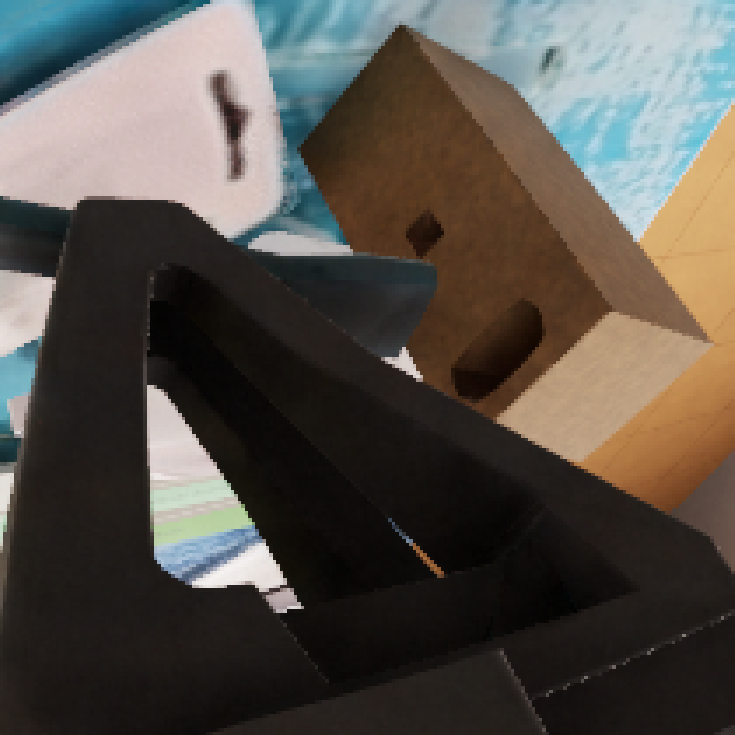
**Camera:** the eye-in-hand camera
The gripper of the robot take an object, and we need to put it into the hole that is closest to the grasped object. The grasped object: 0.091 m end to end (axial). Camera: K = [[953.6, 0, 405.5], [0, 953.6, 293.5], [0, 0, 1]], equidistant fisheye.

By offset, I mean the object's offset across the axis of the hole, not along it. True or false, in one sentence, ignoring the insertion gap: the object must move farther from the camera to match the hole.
True, it must move farther from the camera.
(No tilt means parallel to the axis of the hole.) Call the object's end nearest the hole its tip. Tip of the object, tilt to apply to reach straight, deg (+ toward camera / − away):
-19°
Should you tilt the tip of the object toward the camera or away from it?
away
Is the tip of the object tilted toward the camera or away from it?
toward
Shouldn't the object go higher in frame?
No
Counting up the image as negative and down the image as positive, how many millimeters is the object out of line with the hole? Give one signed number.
-3.2 mm
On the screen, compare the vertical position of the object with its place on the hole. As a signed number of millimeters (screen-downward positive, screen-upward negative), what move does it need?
+3.2 mm
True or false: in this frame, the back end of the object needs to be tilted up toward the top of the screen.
True
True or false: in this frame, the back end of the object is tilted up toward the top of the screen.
False
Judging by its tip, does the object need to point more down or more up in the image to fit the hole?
down
